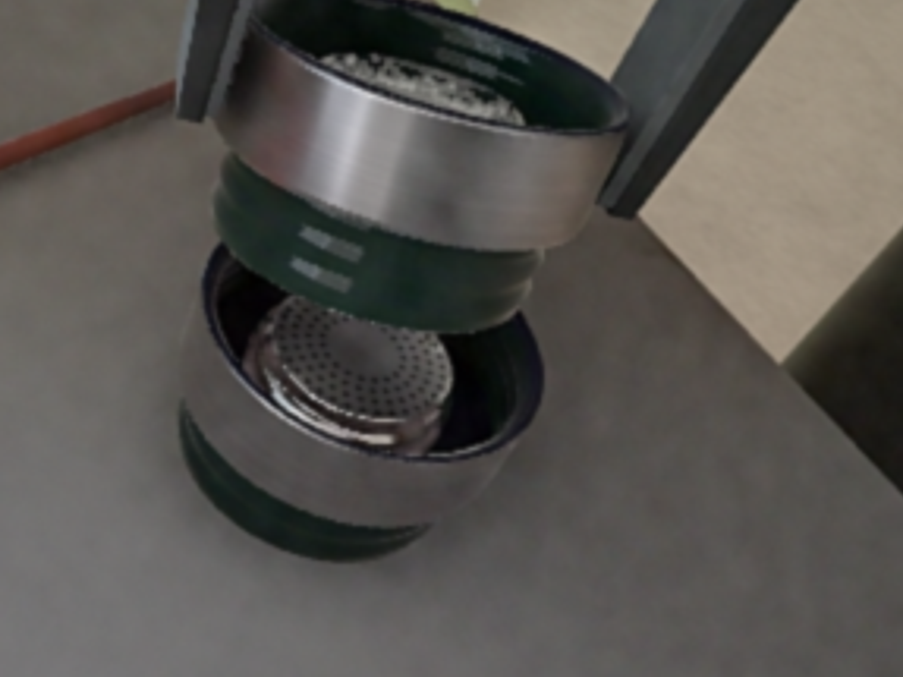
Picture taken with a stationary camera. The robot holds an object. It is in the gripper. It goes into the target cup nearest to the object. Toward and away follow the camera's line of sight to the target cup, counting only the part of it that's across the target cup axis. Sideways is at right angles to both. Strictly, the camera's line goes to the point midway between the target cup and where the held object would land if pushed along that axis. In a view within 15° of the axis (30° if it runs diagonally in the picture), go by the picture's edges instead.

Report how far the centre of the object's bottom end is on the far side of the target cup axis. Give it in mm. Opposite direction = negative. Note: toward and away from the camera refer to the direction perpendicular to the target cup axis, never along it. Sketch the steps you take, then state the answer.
Lower end at (364, 252), target cup at (376, 323)
Gap along the axis ≈ 9.5 mm
Pushed straight in, it lands at (346, 290)
Its miss has a component of 17.7 px farther from the camera
Scale that way ≈ 3.28 px/mm
Offset = 17.7 / 3.28 = 5.4 mm
Final answer: 5.4

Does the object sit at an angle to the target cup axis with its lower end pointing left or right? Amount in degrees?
5 degrees right

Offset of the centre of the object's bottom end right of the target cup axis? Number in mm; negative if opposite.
-7.8

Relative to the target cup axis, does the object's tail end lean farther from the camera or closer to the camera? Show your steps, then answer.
If it were straight, the object would be seen about 55° from end-on
It's seen about 69° from end-on
Its tail end leans 69 - 55 = 14° farther from the camera, so its lower end points closer to the camera
Final answer: Farther

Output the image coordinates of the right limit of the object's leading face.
(518, 305)

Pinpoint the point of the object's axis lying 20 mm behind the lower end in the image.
(401, 148)

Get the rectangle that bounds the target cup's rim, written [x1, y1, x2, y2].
[212, 210, 534, 454]

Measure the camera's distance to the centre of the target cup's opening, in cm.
24.1 cm

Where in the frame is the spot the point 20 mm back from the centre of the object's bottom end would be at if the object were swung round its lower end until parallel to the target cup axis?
(406, 162)

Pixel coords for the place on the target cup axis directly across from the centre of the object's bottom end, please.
(395, 285)
